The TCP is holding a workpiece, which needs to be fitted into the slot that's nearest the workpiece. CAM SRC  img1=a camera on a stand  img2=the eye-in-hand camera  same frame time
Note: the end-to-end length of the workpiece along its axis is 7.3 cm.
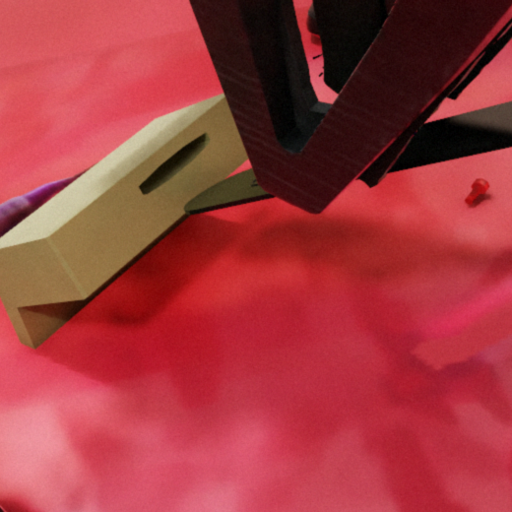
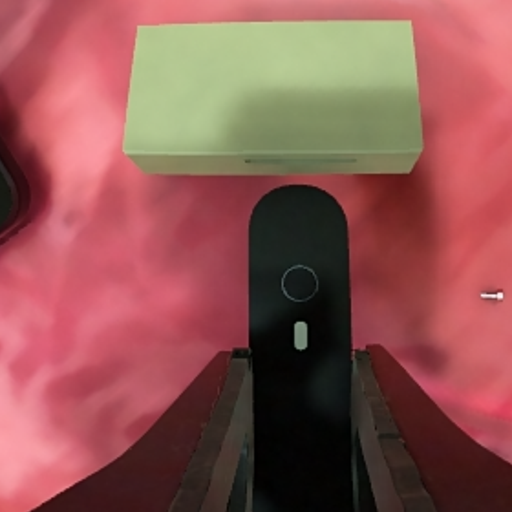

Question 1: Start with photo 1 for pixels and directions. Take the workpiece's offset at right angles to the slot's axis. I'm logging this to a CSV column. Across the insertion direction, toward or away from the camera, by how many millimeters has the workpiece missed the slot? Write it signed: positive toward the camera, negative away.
-1.6
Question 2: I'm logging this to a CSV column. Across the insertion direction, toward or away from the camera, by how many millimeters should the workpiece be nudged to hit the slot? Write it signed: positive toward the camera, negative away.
1.6
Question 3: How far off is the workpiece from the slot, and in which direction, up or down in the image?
6.7 mm down
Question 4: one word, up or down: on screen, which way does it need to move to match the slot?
up
